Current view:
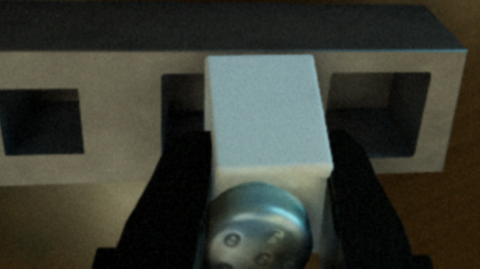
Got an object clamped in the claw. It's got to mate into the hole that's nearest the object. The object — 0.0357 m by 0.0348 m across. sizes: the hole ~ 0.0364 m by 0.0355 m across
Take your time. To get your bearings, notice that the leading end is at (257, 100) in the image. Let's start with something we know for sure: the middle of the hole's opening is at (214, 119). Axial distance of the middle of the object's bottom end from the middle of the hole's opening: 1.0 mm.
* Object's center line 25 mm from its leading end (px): (261, 144)
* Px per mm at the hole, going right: 3.0
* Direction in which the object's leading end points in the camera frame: [-0.10, -0.40, 0.91]
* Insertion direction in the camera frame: [-0.13, -0.39, 0.91]

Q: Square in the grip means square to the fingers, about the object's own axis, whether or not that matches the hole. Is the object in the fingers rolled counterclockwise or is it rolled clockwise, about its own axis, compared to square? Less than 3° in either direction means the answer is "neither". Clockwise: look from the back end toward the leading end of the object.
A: neither

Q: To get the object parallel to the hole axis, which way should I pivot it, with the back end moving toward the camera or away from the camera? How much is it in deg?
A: 0°

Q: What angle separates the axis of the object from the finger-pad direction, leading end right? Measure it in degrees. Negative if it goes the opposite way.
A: -3

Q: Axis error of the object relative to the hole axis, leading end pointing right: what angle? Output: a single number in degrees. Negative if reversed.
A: 1

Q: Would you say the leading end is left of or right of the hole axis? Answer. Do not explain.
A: Right

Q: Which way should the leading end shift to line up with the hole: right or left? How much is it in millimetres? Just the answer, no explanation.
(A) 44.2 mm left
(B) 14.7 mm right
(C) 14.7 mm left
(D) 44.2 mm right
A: C

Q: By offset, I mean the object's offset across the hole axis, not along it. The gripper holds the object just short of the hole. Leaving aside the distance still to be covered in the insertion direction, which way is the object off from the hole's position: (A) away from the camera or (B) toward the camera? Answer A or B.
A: B

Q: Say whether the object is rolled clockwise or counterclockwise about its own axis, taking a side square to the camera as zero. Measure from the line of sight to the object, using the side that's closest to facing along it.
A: Clockwise
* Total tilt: 1°
